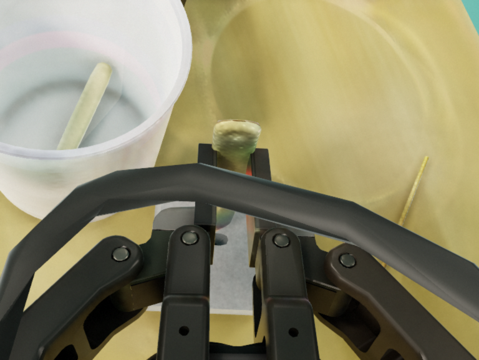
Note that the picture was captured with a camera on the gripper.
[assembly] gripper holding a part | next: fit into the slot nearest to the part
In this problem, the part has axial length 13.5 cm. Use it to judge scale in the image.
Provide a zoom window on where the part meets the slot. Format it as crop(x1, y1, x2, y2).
crop(170, 180, 270, 280)
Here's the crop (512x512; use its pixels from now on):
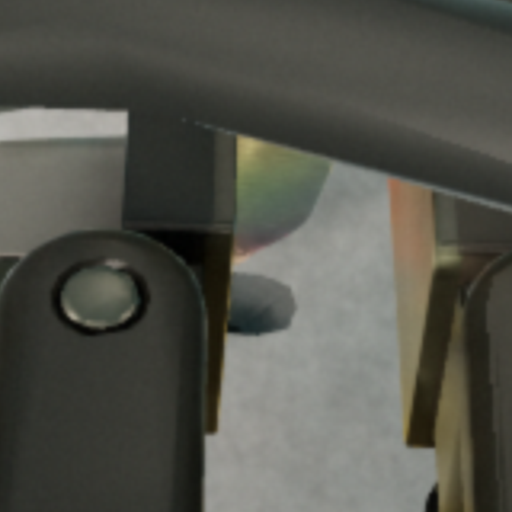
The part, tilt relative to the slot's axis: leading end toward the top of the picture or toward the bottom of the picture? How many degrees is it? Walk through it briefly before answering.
Leading end at x=233, y=264
30 mm back along its center line: x=251, y=188
If it were straight, that would be at x=296, y=202
The difference has a component of 12.4 px toward the top of the picture
At about 9.58 px/mm, that's 12.4 / 9.58 = 1.3 mm
Its back end leans asin(1.3 / 30) = 2° that way, so its leading end points toward the bottom of the picture
Answer: Down, 2 deg
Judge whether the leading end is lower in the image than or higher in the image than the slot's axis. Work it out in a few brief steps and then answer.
Leading end at x=233, y=264, slot at x=219, y=301
Gap along the axis ≈ 4.5 mm
Pushed straight in, it lands at x=225, y=272
Its miss has a component of 30.0 px toward the top of the picture
Scale that way ≈ 8.6 px/mm
Offset = 30.0 / 8.6 = 3.5 mm
Answer: Higher
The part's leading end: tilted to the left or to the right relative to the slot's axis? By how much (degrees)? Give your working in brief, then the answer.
Leading end at x=233, y=264
30 mm back along its center line: x=251, y=188
If it were straight, that would be at x=296, y=202
The difference has a component of 44.5 px to the left
At about 9.61 px/mm, that's 44.5 / 9.61 = 4.6 mm
Its back end leans asin(4.6 / 30) = 9° that way, so its leading end points to the right
Answer: Right, 9 deg
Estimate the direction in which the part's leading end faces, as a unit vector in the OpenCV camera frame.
[-0.11, 0.36, 0.93]
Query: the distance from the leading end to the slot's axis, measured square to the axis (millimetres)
3.5 mm
